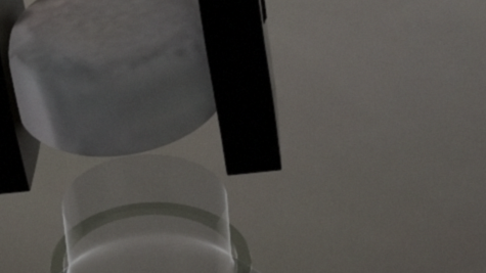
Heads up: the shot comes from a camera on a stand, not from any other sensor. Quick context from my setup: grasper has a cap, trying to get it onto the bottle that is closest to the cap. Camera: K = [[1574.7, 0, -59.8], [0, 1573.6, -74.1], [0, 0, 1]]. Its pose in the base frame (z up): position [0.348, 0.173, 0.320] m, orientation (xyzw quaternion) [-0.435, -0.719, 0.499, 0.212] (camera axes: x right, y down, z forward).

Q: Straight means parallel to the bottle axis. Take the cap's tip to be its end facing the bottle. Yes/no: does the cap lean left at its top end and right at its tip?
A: yes

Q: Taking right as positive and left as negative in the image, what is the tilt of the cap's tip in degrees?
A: 5°

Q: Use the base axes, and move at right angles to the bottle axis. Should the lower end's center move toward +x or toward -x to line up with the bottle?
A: +x

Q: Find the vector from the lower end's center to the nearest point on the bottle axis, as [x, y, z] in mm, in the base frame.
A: [0.8, 2.0, 0.0]

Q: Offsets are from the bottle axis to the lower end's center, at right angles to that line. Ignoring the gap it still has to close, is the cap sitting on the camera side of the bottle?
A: No

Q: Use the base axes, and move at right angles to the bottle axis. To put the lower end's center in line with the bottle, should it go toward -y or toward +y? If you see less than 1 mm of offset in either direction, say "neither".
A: +y

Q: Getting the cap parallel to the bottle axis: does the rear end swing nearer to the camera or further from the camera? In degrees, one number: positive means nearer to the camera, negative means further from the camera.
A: -3

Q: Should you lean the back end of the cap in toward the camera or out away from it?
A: away

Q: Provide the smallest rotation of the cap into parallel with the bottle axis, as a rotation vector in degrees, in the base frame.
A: [-3, -5, 0]

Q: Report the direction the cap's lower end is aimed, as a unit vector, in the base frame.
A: [-0.09, 0.06, -0.99]

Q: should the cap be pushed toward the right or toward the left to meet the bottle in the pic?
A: toward the right

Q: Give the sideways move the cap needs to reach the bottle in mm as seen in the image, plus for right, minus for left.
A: +1.4 mm

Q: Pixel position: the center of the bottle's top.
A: (144, 200)

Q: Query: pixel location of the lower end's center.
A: (123, 93)

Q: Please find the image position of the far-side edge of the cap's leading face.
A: (118, 36)

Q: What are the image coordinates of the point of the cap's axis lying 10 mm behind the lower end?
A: (110, 30)

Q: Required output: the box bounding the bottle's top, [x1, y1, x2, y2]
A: [61, 154, 227, 250]

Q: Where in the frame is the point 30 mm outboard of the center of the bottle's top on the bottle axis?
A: (126, 5)

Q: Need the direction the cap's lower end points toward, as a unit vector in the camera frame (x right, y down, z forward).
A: [0.22, 0.87, 0.45]

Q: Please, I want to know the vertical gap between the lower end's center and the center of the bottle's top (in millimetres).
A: 16.0

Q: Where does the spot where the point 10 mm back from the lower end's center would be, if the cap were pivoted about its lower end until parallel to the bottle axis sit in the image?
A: (117, 27)

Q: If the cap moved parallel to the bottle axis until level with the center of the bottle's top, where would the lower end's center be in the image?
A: (133, 193)

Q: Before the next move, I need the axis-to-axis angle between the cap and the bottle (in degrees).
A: 6
